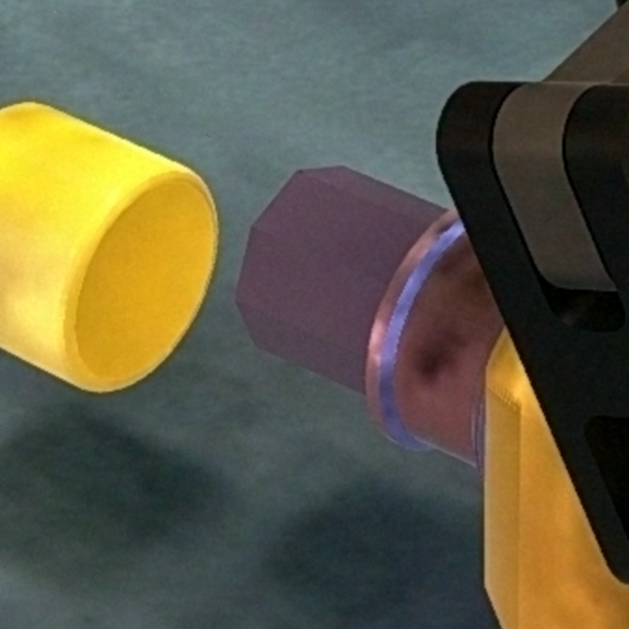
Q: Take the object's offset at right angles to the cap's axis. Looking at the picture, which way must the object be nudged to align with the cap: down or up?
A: Down
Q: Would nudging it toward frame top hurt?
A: Yes
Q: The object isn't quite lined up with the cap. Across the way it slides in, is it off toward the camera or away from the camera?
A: away
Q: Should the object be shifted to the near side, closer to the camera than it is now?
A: Yes
